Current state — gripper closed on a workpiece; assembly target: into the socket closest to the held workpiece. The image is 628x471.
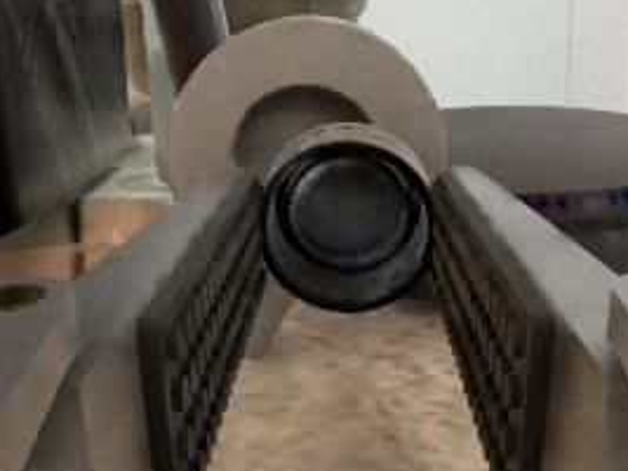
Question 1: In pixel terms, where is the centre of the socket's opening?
x=305, y=159
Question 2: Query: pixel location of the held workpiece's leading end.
x=347, y=202
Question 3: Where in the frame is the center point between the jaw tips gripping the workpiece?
x=347, y=232
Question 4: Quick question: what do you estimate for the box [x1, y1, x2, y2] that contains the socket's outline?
[229, 84, 381, 231]
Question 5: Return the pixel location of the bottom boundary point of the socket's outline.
x=306, y=232
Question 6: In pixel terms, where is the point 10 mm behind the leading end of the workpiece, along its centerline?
x=347, y=221
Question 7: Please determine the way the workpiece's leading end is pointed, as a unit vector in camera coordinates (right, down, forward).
[0.01, -0.48, 0.88]
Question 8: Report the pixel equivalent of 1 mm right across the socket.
5.0
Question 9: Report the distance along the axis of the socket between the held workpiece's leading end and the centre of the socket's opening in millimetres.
Can't tell exactly from nearly end-on: about 15 to 33 mm. A look from the side would settle it.
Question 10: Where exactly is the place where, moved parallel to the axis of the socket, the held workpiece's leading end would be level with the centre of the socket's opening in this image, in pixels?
x=347, y=174
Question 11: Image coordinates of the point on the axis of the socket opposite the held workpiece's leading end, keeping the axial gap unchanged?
x=299, y=185
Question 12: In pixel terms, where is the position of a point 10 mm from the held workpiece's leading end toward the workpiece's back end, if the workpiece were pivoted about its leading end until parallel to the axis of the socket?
x=348, y=217
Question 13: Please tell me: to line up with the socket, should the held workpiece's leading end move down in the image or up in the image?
Up
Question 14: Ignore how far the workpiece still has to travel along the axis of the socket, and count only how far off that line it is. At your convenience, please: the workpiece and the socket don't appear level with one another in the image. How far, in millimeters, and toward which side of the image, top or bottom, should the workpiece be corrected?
Toward the top, 3.0 mm
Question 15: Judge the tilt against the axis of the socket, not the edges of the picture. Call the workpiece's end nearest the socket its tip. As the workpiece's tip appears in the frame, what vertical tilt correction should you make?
Tip tilted down
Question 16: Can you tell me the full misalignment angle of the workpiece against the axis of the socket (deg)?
4°
